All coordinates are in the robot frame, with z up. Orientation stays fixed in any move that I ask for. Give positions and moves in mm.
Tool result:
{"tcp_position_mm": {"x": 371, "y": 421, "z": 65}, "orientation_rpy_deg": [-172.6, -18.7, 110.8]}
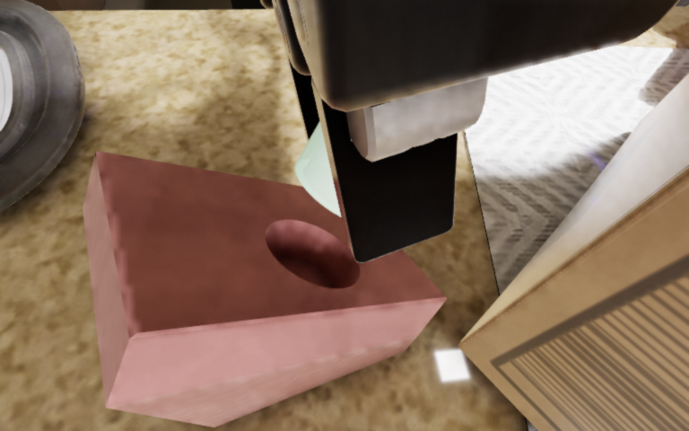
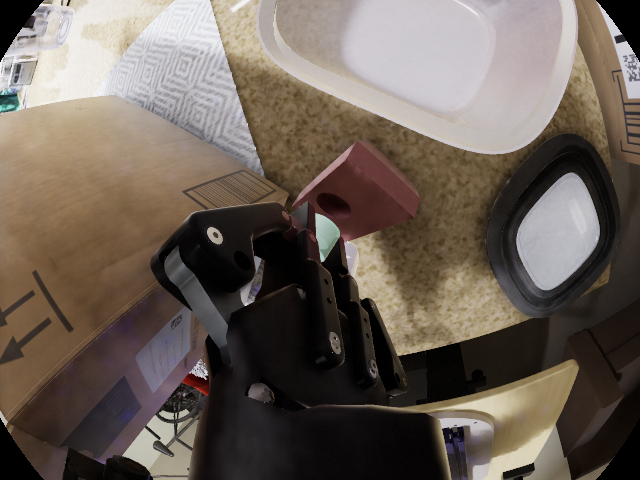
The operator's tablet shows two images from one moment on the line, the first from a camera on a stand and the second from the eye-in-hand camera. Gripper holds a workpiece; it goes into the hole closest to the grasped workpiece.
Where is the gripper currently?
{"x": 371, "y": 421, "z": 65}
